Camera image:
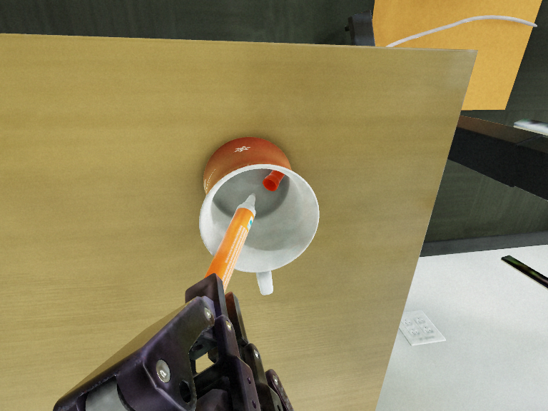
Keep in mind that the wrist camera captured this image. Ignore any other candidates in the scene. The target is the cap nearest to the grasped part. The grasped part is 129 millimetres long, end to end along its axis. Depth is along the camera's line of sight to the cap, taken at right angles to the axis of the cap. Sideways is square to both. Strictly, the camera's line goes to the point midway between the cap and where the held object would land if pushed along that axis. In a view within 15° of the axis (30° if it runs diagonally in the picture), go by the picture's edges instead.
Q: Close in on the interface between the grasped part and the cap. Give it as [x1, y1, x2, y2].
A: [200, 150, 300, 250]
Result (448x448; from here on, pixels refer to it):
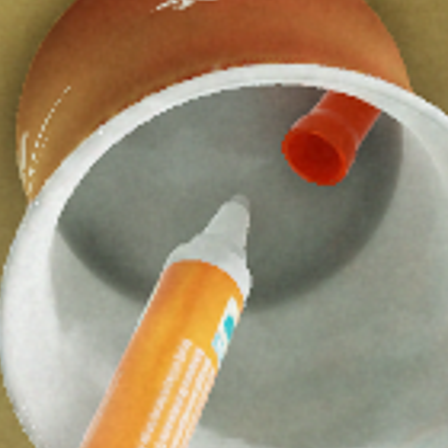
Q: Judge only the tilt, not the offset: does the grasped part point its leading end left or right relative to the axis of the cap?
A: left
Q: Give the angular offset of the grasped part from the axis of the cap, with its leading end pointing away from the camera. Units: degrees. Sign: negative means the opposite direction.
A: 12
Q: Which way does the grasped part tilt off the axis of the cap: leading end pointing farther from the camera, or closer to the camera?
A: farther
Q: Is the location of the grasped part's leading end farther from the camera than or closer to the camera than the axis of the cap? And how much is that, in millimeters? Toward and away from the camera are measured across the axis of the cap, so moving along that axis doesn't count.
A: farther, 5.4 mm
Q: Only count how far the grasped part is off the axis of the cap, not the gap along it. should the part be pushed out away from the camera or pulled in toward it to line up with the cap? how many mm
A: pulled in toward the camera, 5.4 mm
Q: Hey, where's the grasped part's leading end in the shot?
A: (241, 199)
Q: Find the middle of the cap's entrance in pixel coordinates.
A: (314, 157)
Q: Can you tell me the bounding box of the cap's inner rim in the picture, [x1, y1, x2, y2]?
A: [287, 132, 341, 181]
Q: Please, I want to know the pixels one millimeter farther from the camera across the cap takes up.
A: 3.2
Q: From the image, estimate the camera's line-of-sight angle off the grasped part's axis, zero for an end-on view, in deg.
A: 40°
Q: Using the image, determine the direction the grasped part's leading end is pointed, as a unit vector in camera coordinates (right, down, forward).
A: [0.20, -0.61, 0.76]
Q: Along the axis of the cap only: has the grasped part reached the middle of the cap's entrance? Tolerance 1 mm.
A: no
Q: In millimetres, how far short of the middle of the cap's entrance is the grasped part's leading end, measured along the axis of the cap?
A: 16.8 mm
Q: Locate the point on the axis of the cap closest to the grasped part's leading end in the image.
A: (278, 205)
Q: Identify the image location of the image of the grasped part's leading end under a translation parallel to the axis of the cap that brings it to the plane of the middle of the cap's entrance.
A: (278, 151)
